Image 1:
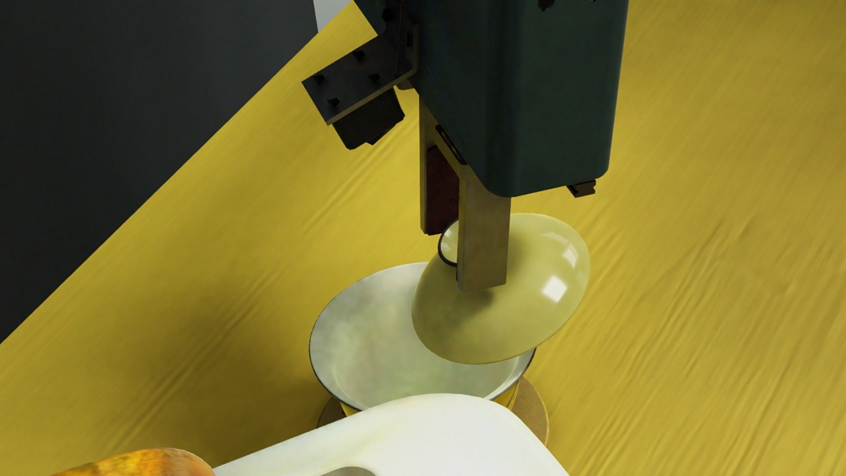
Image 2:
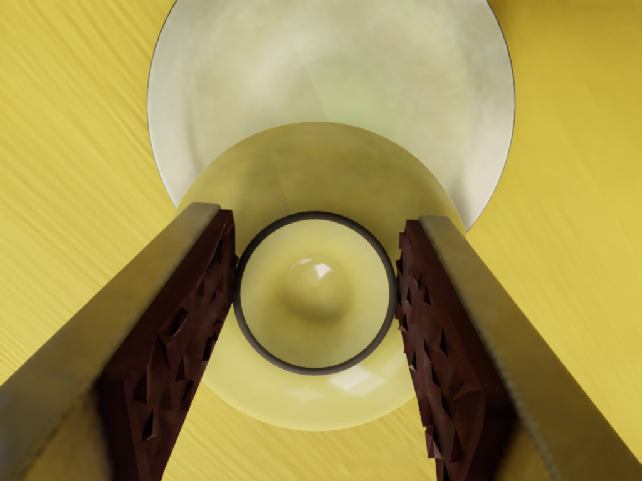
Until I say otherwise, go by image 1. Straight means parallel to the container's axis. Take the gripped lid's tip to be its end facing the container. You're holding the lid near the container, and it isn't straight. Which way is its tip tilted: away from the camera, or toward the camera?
away

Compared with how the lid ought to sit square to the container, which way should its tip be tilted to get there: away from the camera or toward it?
Toward it

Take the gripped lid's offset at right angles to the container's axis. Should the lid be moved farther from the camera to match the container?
No

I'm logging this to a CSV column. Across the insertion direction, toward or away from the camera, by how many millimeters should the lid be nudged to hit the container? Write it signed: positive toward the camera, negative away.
9

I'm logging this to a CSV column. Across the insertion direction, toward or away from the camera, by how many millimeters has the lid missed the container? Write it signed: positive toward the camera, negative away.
-9

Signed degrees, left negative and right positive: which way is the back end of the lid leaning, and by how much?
-18°

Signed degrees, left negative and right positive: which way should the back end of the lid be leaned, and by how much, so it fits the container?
+18°

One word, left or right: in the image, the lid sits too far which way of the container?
right
